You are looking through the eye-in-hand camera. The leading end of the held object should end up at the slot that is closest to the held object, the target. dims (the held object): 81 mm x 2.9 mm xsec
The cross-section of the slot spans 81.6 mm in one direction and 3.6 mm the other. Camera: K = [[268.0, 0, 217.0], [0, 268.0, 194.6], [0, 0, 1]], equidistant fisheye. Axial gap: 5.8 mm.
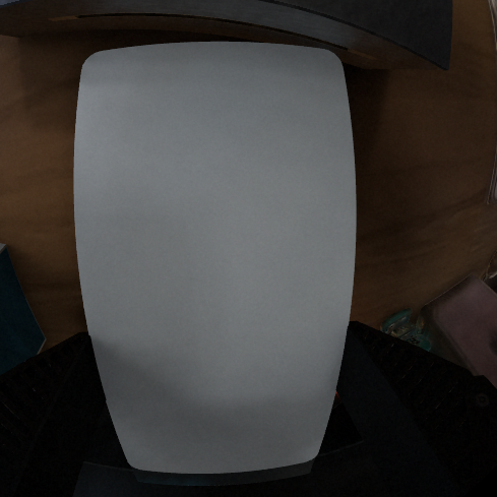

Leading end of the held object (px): (213, 43)
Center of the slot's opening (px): (215, 19)
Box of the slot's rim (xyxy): [73, 16, 353, 51]
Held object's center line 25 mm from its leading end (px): (215, 121)
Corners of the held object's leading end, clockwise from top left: (92, 51), (332, 49), (328, 53), (95, 55)
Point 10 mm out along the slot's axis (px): (210, 53)
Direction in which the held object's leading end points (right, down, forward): [-0.03, -1.00, 0.00]
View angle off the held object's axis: 57°
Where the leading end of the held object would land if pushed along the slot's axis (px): (215, 25)
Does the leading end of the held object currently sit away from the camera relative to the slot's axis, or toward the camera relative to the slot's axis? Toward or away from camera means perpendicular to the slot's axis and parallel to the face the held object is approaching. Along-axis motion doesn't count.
Away
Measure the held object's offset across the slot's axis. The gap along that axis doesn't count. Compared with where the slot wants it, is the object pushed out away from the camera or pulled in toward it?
Pushed out
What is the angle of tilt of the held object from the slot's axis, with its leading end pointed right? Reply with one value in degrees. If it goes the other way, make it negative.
-7
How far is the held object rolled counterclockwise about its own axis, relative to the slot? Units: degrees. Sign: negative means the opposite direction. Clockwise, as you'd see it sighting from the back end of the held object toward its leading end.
2
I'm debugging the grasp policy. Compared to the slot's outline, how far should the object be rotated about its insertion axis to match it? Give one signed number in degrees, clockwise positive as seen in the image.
2°
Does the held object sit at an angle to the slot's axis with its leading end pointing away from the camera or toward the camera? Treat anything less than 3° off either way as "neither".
Away
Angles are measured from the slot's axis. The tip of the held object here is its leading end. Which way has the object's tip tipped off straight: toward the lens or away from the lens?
Away from the lens, by 23°.
